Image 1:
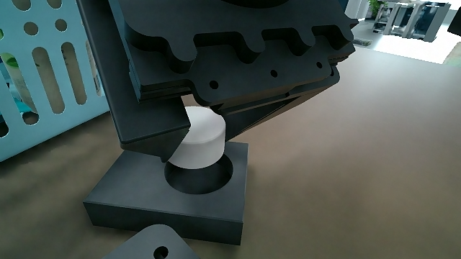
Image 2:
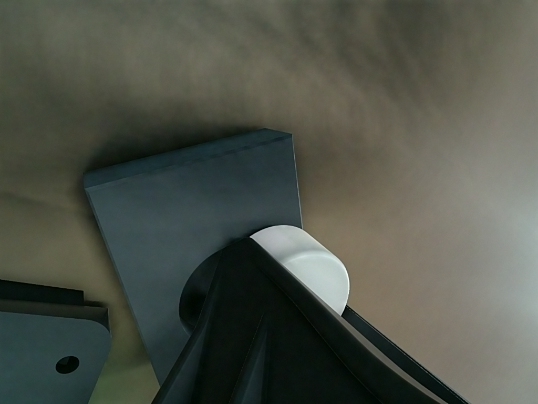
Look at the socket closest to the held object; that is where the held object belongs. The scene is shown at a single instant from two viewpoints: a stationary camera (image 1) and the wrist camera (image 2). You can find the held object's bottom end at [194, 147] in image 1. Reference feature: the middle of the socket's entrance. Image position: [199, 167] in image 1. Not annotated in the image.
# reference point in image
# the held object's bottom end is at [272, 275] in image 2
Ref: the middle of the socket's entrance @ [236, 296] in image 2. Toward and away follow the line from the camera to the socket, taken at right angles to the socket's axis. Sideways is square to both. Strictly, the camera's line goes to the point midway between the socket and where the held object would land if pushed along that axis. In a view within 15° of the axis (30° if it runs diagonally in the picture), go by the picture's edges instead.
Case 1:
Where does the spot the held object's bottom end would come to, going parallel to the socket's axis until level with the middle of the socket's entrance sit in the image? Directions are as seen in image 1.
[194, 153]
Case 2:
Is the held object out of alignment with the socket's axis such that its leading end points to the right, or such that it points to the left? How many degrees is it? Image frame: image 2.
Right, 4°
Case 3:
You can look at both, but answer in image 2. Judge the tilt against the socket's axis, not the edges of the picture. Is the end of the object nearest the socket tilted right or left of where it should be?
right
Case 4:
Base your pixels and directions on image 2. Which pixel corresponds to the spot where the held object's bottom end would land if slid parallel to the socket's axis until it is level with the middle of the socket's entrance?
[265, 268]
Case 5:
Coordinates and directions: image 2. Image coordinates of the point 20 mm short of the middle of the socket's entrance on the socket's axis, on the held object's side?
[262, 329]
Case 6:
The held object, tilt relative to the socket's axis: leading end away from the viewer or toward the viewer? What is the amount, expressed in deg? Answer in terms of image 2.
Toward, 1°
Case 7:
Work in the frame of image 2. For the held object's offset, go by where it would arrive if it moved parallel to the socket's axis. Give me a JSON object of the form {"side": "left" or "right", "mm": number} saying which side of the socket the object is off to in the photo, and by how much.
{"side": "right", "mm": 14.5}
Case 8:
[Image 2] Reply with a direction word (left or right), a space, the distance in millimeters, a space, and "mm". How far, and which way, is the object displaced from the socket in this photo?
right 14.5 mm
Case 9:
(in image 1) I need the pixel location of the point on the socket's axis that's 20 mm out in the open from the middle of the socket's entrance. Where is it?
[198, 141]
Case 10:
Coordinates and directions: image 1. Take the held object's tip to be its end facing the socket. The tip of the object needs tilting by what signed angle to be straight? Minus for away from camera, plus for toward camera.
+4°
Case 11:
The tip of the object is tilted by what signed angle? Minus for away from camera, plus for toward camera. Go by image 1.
-4°
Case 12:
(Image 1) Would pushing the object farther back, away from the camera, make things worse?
Yes
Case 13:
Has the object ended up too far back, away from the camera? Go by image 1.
Yes
